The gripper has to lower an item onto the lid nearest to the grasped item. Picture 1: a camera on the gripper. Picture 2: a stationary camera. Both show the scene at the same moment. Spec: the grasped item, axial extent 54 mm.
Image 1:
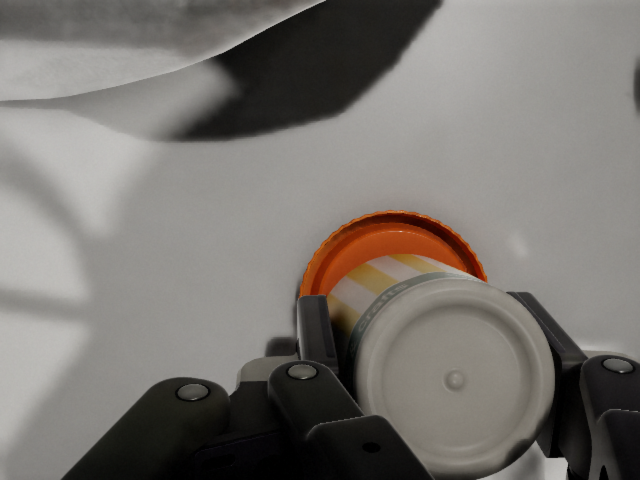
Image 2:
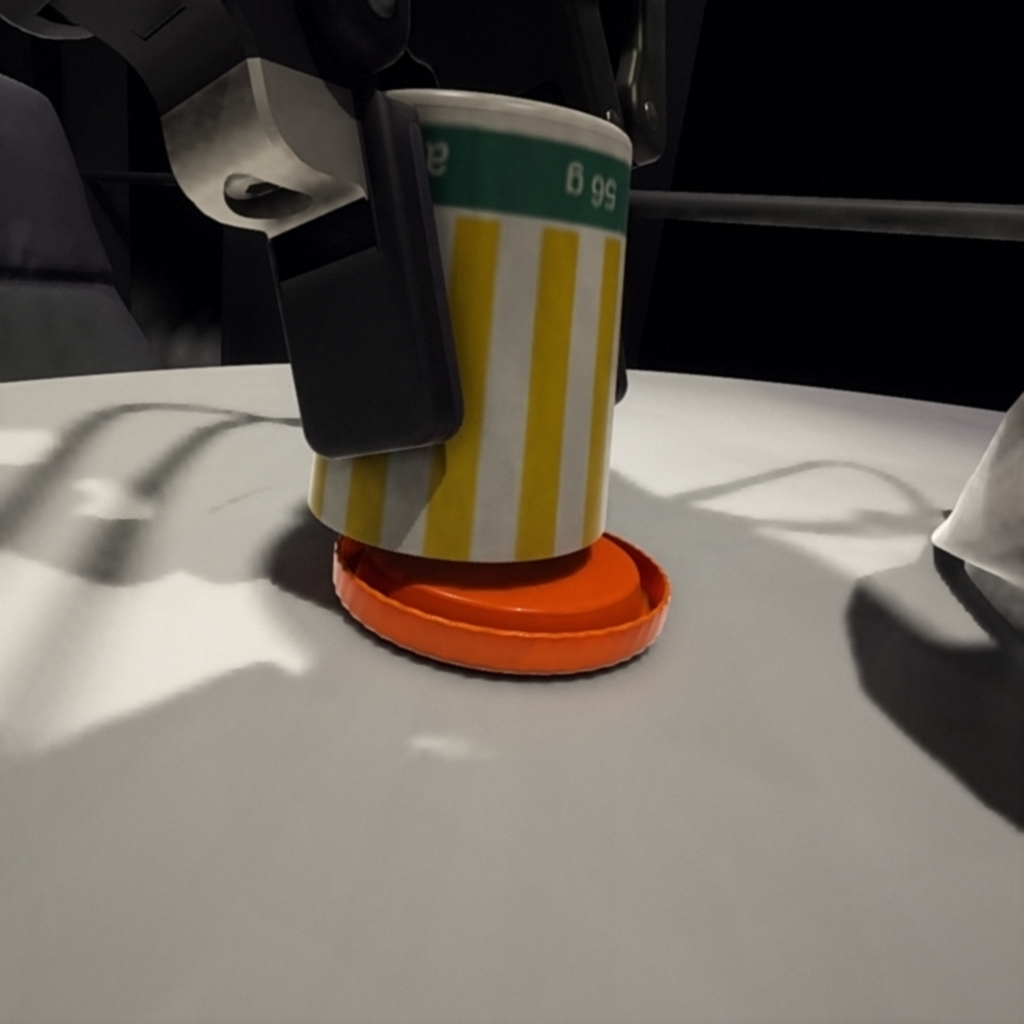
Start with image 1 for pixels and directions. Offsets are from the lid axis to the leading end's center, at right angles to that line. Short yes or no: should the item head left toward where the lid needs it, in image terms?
Yes
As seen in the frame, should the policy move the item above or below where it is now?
Above
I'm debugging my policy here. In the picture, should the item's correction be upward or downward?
Upward
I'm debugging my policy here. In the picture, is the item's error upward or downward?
Downward
